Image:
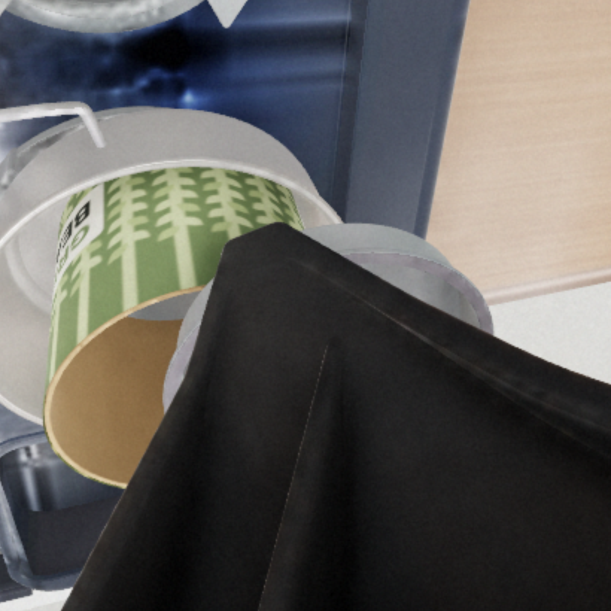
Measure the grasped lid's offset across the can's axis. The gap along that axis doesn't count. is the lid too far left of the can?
no
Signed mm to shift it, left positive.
26.5 mm
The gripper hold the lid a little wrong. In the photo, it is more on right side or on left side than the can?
Right side
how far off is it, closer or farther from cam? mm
closer, 12.5 mm
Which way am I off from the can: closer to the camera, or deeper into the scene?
Closer to the camera.
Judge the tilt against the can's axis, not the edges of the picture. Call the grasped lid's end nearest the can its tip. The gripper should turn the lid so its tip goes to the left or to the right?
So the tip goes to the left.
